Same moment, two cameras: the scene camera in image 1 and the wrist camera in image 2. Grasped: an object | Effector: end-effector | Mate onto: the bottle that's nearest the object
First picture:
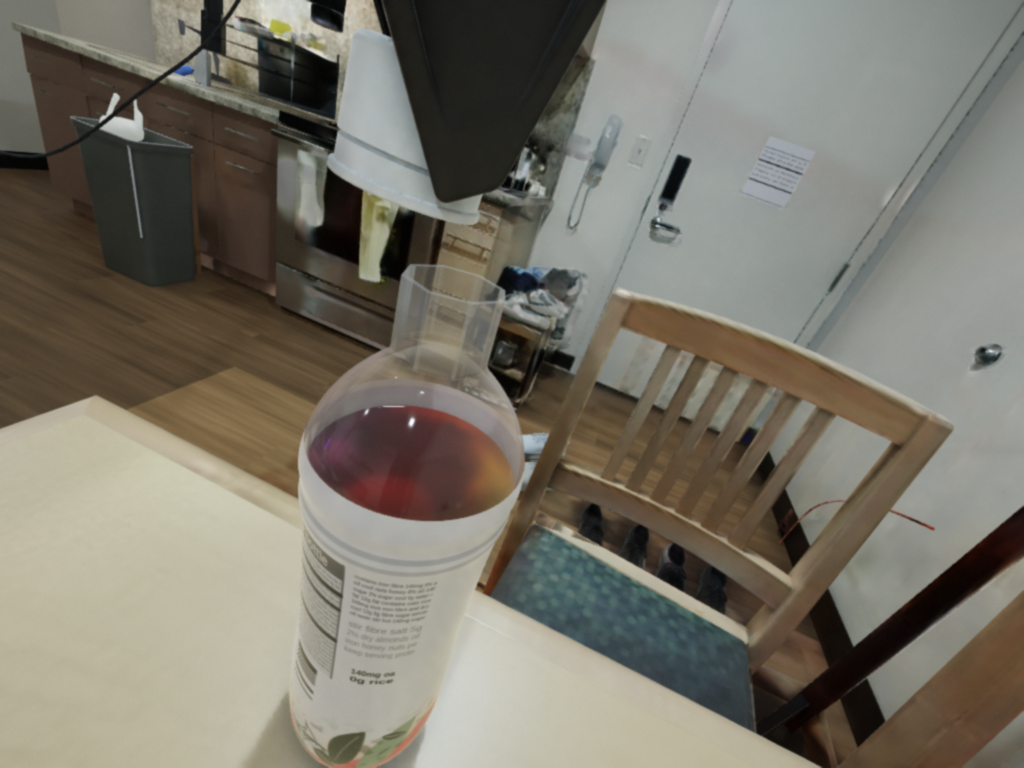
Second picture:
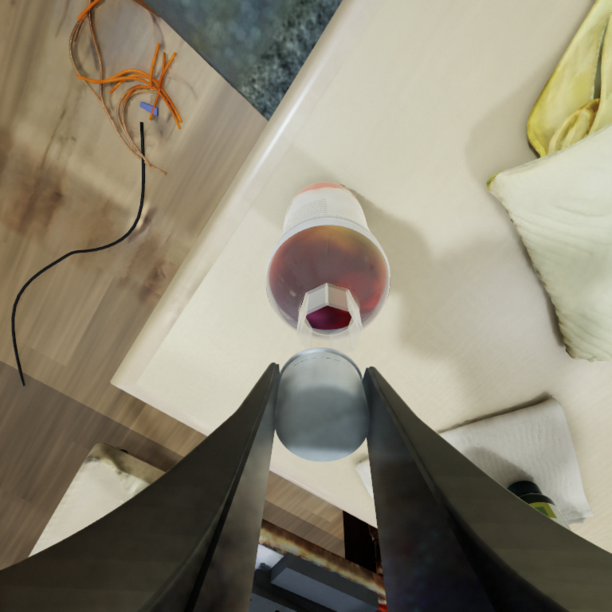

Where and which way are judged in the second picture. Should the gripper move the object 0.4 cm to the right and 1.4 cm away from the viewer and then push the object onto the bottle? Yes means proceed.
No. That move goes the wrong way. Swing the object's tail end 5.5° away from the viewer, pivoting on its leading end. Move the object 0.4 cm to the right and 1.4 cm toward the viewer. Then guide it straight on.
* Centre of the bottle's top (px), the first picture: [457, 282]
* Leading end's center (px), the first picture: [406, 194]
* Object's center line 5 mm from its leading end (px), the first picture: [413, 170]
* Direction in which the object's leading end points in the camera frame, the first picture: [-0.37, 0.81, 0.44]
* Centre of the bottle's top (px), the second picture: [329, 331]
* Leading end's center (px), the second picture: [320, 385]
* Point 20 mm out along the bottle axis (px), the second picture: [329, 359]
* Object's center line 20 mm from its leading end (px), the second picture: [321, 418]
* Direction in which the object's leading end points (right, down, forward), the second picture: [0.02, -0.33, 0.94]
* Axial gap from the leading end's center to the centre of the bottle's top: 1.6 cm
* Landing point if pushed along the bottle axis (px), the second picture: [320, 362]
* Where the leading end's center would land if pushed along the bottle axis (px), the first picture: [395, 266]
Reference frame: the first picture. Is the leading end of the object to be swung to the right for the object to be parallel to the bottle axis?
Yes
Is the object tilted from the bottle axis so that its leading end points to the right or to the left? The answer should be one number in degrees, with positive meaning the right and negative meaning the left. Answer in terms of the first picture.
-5.7
